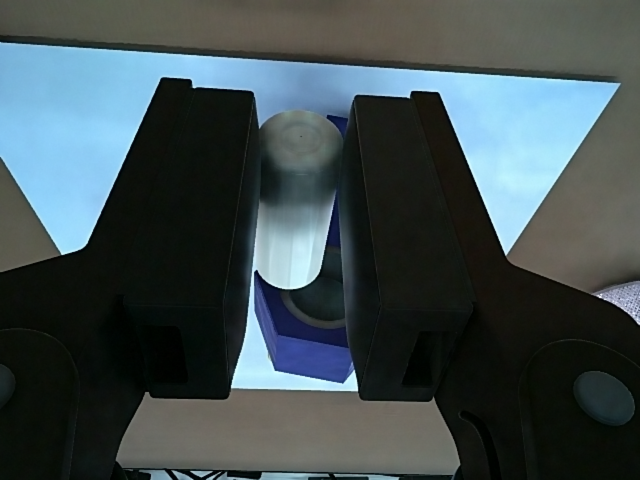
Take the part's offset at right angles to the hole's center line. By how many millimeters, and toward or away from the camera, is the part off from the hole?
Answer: 4.3 mm toward the camera.
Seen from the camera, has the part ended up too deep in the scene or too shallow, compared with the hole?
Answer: Too shallow
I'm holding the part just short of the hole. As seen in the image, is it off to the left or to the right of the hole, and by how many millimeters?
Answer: To the left, 10.1 mm
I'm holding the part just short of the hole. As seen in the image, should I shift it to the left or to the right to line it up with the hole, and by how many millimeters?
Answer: To the right, 10.1 mm
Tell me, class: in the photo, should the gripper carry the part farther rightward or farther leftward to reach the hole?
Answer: It should carry it farther rightward.
